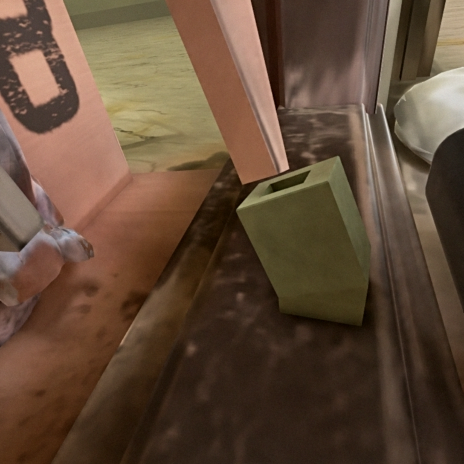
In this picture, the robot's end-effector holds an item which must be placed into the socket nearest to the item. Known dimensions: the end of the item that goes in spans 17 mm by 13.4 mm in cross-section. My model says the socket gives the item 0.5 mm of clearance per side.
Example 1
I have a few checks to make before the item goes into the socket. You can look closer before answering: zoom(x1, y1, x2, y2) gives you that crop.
zoom(80, 10, 330, 260)
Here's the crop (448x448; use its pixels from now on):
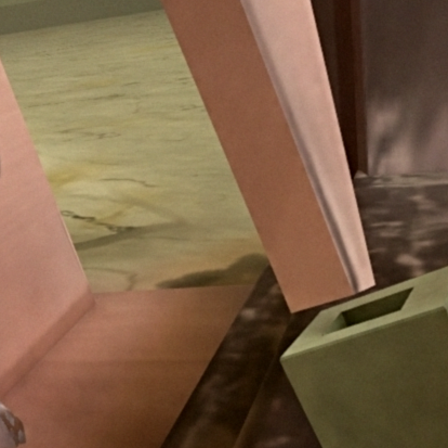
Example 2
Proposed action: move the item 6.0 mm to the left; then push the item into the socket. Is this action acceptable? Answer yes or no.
No. That move goes the wrong way. Tilt the item's tail end 6° to the left and 9° nearer to the camera, pivoting on its leading end. Turn it 14° anticlockwise, as seen from its tail end. Shift the item 6.0 mm to the right. Then slide it straight in.
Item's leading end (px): (332, 299)
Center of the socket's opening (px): (368, 311)
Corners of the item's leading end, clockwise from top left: (290, 313), (314, 303), (375, 285), (353, 294)
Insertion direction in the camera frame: [0.43, 0.85, 0.31]
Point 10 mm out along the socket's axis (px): (350, 267)
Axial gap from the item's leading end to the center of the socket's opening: 5.5 mm
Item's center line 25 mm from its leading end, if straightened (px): (282, 186)
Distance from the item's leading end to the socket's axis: 6.0 mm
